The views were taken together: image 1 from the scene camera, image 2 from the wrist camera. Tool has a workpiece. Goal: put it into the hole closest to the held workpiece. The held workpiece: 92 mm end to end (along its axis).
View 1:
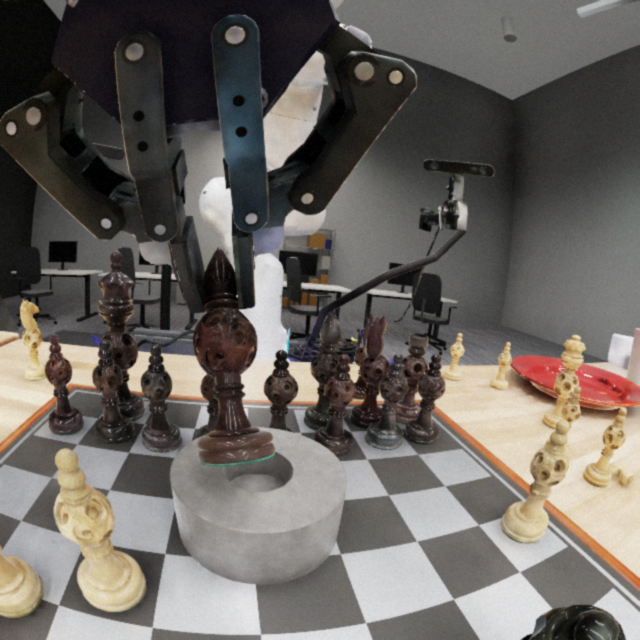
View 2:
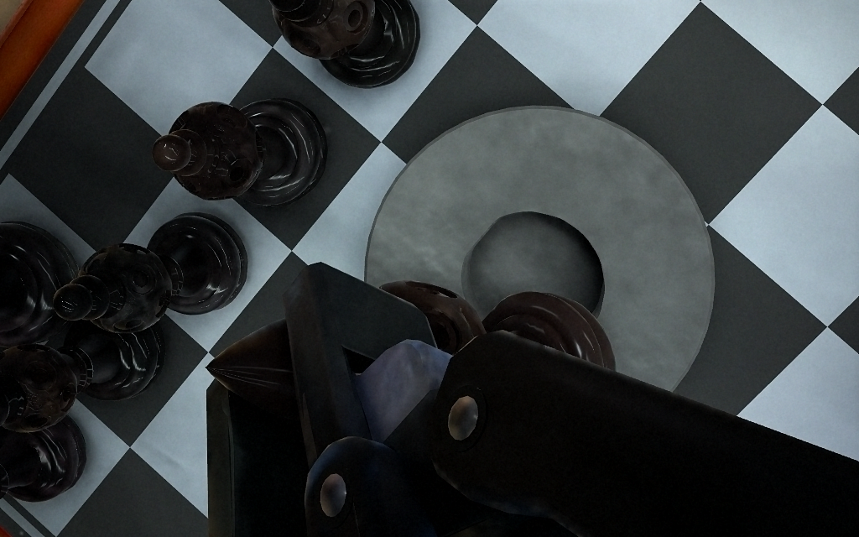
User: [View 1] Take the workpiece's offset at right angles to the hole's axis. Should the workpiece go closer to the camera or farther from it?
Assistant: Farther
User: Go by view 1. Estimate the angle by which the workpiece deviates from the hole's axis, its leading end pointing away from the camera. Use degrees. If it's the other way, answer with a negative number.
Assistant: -28
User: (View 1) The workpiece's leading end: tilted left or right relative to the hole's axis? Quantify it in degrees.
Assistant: right, 9°
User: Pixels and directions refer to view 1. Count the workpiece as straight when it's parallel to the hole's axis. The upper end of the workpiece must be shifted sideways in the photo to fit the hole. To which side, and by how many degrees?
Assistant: Right, 9°
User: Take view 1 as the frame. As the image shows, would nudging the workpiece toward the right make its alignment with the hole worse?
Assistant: No
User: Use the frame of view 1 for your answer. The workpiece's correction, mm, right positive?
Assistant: 8.7 mm
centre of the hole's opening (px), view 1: x=258, y=468
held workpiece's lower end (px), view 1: x=237, y=459
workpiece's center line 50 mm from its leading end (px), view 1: x=223, y=335
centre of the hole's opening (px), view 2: x=533, y=282
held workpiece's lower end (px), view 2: x=551, y=368
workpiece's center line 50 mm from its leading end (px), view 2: x=406, y=367
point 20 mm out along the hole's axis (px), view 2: x=527, y=296
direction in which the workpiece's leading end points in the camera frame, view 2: [0.59, 0.09, 0.80]
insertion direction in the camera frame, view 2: [0.17, -0.13, 0.98]
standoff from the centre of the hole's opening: 14.4 mm
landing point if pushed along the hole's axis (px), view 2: x=553, y=352
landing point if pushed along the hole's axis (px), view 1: x=238, y=487
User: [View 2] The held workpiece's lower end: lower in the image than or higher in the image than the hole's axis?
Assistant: lower
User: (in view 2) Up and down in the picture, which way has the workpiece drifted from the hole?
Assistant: Down
